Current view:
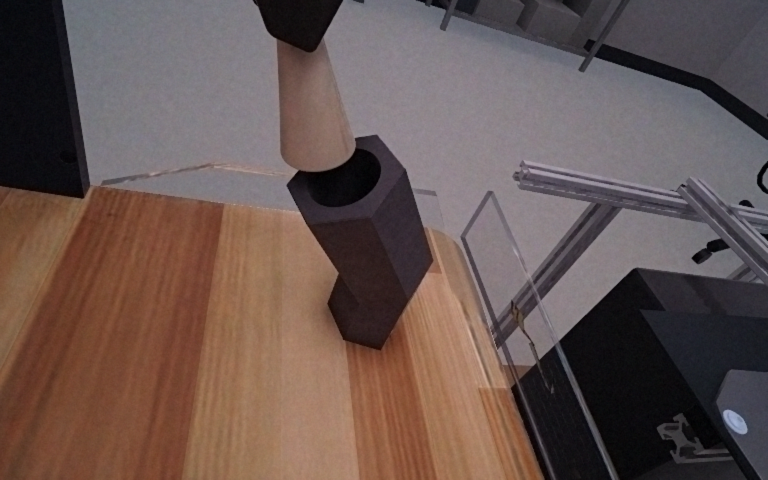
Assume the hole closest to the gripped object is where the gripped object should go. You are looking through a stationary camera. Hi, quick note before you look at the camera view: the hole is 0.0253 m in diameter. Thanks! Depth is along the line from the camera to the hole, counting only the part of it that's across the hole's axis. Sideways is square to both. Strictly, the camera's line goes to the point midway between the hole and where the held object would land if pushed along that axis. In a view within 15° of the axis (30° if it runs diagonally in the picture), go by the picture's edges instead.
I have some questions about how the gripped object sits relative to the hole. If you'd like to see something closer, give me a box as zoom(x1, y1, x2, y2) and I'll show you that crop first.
zoom(220, 20, 480, 280)
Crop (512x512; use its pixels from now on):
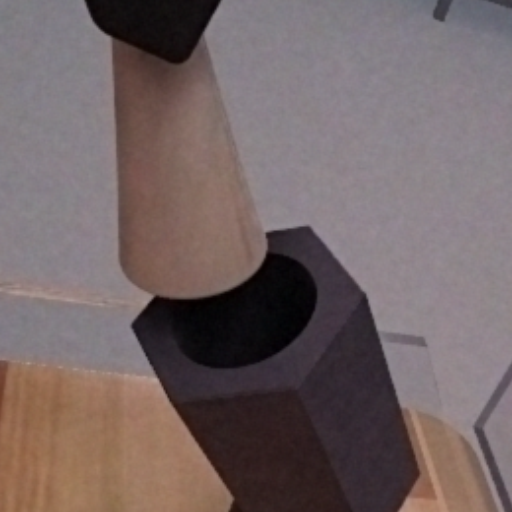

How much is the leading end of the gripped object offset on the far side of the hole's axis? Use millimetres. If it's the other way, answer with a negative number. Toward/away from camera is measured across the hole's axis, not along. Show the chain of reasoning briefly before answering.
Leading end at (194, 253), hole at (243, 308)
Gap along the axis ≈ 6.4 mm
Pushed straight in, it lands at (207, 279)
Its miss has a component of 41.3 px away from the camera
Scale that way ≈ 4.01 px/mm
Offset = 41.3 / 4.01 = 10.3 mm
Final answer: 10.3
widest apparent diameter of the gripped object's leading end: 148 px
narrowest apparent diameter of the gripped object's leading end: 91 px
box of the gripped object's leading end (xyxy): [120, 209, 267, 301]
